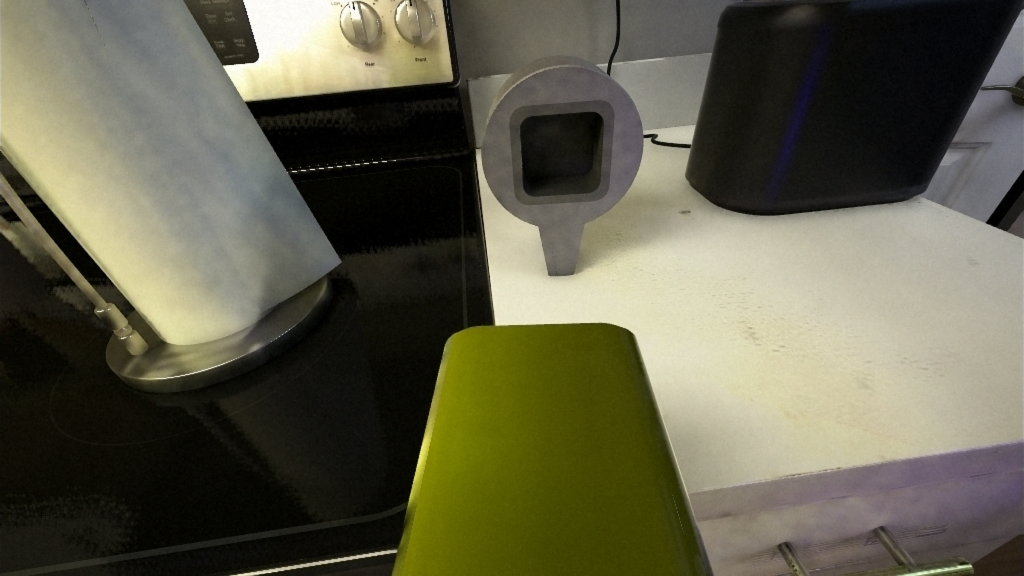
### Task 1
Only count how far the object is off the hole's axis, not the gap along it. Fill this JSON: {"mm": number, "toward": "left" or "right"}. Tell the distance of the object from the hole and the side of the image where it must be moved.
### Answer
{"mm": 26, "toward": "right"}
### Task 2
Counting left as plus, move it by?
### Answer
-26 mm
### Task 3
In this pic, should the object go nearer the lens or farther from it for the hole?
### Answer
Nearer
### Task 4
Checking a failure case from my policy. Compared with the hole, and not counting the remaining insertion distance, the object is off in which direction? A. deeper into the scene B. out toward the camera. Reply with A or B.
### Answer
A
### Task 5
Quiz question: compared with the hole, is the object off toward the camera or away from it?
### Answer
Away from it
